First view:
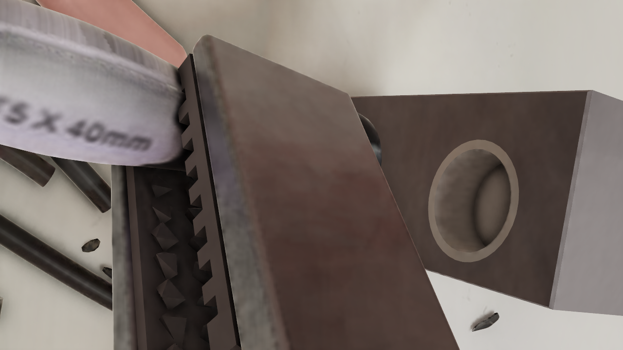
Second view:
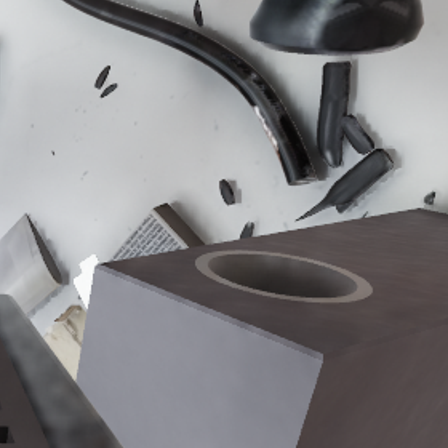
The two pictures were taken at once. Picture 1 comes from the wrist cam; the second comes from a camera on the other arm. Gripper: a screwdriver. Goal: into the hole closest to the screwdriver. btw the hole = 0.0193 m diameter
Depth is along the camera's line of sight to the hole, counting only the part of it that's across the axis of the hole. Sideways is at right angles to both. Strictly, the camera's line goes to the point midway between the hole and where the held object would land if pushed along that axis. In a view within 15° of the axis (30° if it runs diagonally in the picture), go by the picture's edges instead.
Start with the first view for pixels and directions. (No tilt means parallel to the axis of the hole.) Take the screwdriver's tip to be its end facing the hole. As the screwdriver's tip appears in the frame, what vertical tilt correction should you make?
Tip tilted up

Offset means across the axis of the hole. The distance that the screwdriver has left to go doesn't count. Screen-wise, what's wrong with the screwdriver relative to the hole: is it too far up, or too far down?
It's too far up on the screen.

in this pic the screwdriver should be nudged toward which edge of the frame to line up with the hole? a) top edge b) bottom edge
b

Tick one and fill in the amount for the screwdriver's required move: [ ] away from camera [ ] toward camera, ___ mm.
Away from camera, 4.2 mm

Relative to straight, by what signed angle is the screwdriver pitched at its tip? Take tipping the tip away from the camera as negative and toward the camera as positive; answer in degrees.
-7.7°

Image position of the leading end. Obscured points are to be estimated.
(345, 170)

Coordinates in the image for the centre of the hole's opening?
(470, 200)

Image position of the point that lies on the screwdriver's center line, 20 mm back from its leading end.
(240, 140)

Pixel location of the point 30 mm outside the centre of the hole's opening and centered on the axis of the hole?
(336, 174)

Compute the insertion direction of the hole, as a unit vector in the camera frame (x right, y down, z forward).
[0.84, 0.16, 0.51]

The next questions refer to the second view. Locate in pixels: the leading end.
(326, 46)

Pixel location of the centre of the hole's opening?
(279, 274)

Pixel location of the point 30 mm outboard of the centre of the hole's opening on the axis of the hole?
(339, 55)

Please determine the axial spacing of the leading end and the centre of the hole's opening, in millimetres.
31.2 mm

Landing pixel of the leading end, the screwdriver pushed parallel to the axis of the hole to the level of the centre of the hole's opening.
(265, 279)

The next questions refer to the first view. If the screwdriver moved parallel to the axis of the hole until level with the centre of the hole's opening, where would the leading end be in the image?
(487, 199)
